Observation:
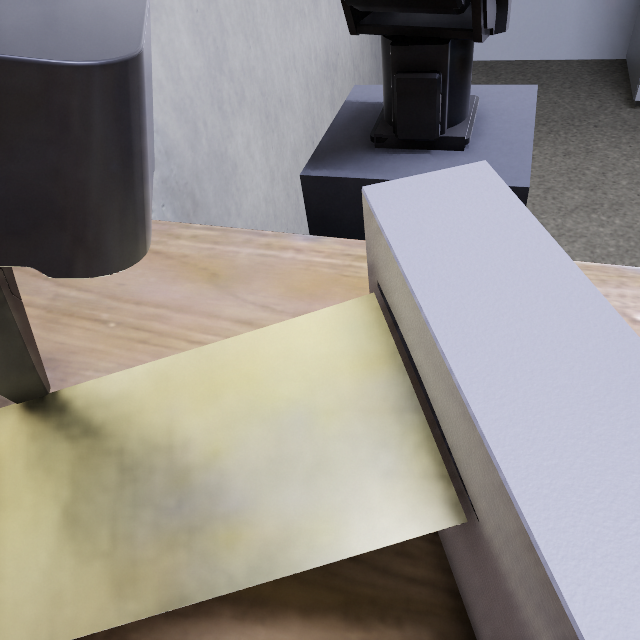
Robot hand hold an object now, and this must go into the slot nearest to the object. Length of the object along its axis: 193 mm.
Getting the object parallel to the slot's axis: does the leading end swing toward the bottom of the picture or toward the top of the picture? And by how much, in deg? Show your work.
Leading end at [412, 384]
50 mm back along its center line: [242, 436]
If it were straight, that would be at [237, 426]
The difference has a component of 11.4 px toward the bottom of the picture
At about 3.64 px/mm, that's 11.4 / 3.64 = 3.1 mm
Its tail end leans asin(3.1 / 50) = 4° that way, so its leading end points toward the top of the picture
Answer: Down, 4°
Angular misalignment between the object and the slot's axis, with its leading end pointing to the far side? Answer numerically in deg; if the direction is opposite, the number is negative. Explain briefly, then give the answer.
If it were straight, the object would be seen about 79° from end-on
It's seen about 84° from end-on
Its tail end leans 84 - 79 = 5° to the far side, so its leading end points to the near side
Answer: -5
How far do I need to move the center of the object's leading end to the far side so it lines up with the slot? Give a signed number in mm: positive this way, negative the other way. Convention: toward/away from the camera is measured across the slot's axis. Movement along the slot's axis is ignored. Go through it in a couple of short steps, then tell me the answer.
Leading end at [412, 384], slot at [418, 375]
Gap along the axis ≈ 1.8 mm
Pushed straight in, it lands at [418, 383]
Its miss has a component of 1.7 px to the far side
Scale that way ≈ 0.73 px/mm
Offset = 1.7 / 0.73 = 2.3 mm
Answer: -2.3
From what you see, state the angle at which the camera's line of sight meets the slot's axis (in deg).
78°
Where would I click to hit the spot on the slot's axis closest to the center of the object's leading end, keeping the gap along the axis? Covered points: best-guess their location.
[412, 377]
